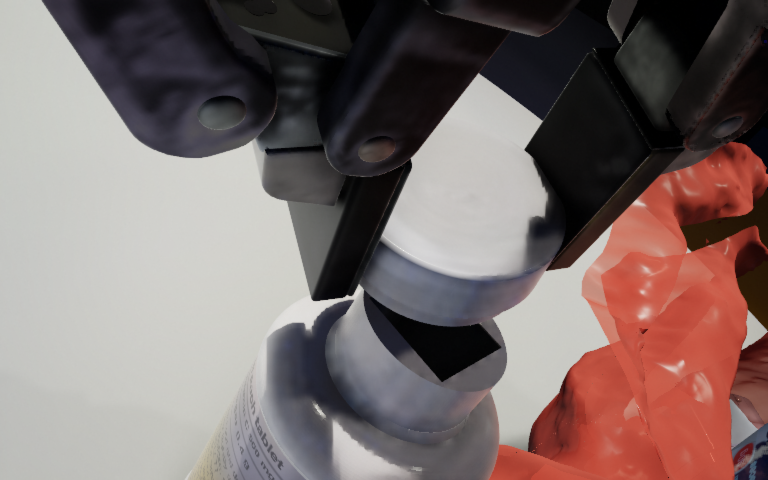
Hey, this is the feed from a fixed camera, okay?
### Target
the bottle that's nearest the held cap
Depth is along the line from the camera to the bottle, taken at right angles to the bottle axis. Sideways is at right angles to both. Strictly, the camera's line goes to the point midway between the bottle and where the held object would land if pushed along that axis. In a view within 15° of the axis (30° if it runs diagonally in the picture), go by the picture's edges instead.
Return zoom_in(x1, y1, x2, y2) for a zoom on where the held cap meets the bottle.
zoom_in(210, 80, 610, 480)
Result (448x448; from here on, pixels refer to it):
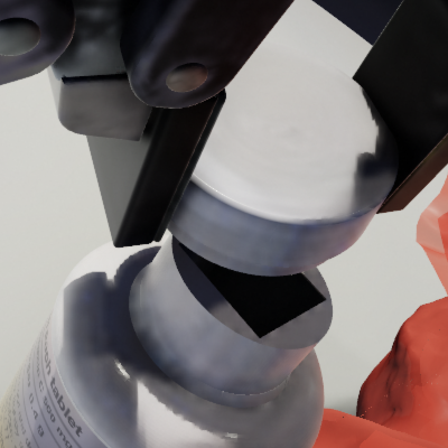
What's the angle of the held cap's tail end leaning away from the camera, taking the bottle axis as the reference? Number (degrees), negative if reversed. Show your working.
If it were straight, the held cap would be seen about 59° from end-on
It's seen about 44° from end-on
Its tail end leans 59 - 44 = 15° nearer to the camera, so its lower end points further from the camera
So: -15
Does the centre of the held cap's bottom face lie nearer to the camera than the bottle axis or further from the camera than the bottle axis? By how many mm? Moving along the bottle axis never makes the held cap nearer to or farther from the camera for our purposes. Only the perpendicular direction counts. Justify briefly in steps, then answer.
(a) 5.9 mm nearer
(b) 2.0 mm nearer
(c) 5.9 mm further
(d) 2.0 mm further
Lower end at (249,185), bottle at (254,272)
Gap along the axis ≈ 12.4 mm
Pushed straight on, it lands at (215,234)
Its miss has a component of 6.8 px further from the camera
Scale that way ≈ 3.35 px/mm
Offset = 6.8 / 3.35 = 2.0 mm
So: d
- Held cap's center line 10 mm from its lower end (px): (267,144)
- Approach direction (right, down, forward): [-0.45, 0.71, 0.54]
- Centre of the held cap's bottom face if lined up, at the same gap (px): (291,223)
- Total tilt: 17°
